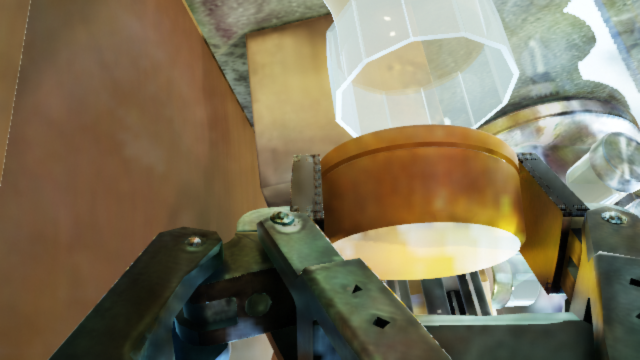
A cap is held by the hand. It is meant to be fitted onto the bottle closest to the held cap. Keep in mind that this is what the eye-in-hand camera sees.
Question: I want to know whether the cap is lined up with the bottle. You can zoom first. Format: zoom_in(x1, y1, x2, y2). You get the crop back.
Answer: zoom_in(270, 0, 630, 360)
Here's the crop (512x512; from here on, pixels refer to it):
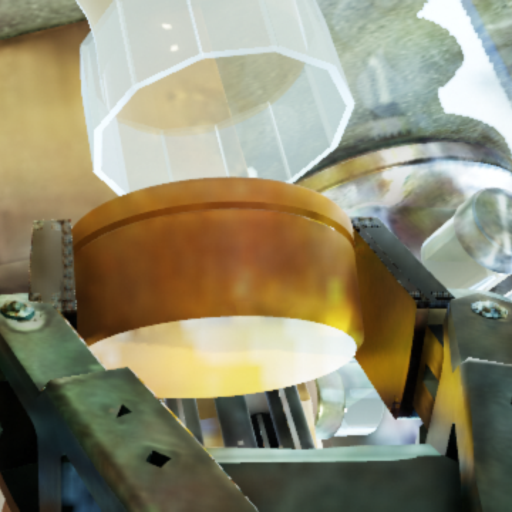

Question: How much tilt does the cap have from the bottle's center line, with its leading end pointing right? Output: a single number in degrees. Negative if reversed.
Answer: 7

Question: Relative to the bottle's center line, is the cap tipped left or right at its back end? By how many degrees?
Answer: 7° left

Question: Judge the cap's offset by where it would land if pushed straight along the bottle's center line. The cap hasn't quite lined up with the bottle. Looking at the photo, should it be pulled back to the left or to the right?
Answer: It should be pulled back to the right.

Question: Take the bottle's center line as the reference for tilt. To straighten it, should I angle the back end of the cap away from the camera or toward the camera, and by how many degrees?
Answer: Toward the camera, 3 degrees

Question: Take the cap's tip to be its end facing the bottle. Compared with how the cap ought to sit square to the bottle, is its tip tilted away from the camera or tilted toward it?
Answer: Toward it

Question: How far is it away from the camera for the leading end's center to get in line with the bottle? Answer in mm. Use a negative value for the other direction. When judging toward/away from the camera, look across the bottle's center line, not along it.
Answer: -14.0

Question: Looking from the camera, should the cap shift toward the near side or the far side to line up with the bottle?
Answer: Near side

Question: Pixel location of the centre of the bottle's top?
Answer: x=220, y=139

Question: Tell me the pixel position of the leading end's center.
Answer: x=203, y=243

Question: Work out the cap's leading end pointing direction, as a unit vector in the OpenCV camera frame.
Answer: [-0.01, -0.91, 0.42]

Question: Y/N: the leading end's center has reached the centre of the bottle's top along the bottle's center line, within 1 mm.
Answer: No

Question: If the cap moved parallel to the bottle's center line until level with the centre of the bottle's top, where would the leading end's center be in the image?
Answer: x=191, y=189

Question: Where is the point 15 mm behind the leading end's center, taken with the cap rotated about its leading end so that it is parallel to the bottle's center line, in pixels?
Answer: x=220, y=314

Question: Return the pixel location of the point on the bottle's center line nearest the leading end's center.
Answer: x=235, y=196
